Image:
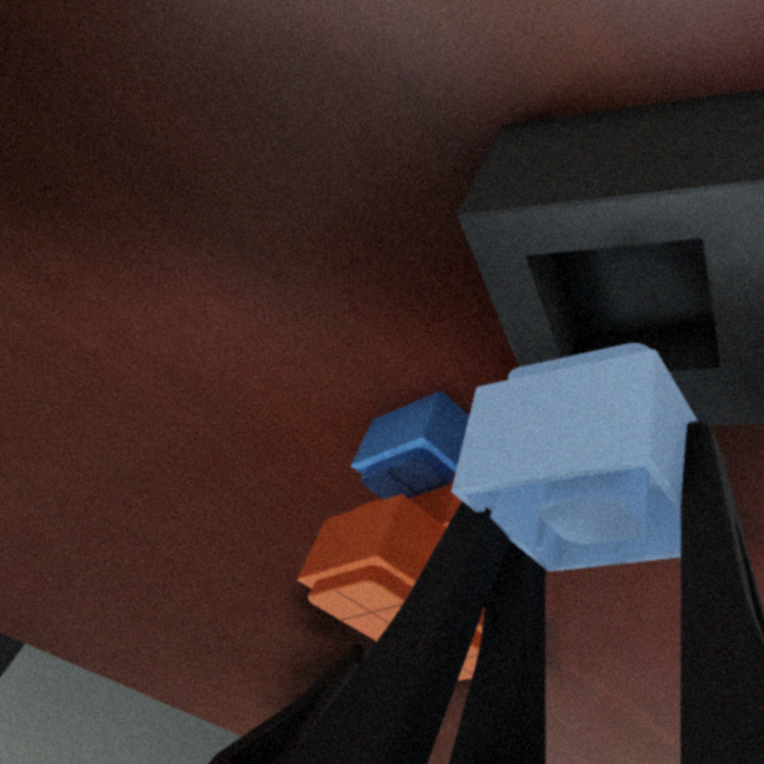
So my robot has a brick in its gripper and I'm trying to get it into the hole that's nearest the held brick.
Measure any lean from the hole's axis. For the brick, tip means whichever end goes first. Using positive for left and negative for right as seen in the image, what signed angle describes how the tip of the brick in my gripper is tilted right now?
3°
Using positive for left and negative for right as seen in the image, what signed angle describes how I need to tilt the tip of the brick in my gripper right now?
-3°
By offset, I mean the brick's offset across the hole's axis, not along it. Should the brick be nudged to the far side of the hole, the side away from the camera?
Yes
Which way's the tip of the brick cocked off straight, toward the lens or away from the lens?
Toward
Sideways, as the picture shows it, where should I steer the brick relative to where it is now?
Further right
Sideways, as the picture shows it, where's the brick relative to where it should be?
Too far left
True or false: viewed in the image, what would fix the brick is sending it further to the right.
True
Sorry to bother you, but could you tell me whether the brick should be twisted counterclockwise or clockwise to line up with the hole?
Clockwise
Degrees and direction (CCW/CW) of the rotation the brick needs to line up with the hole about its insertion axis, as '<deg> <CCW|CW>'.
11 CW
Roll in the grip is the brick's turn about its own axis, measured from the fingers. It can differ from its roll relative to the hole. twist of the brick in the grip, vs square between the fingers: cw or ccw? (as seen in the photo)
ccw
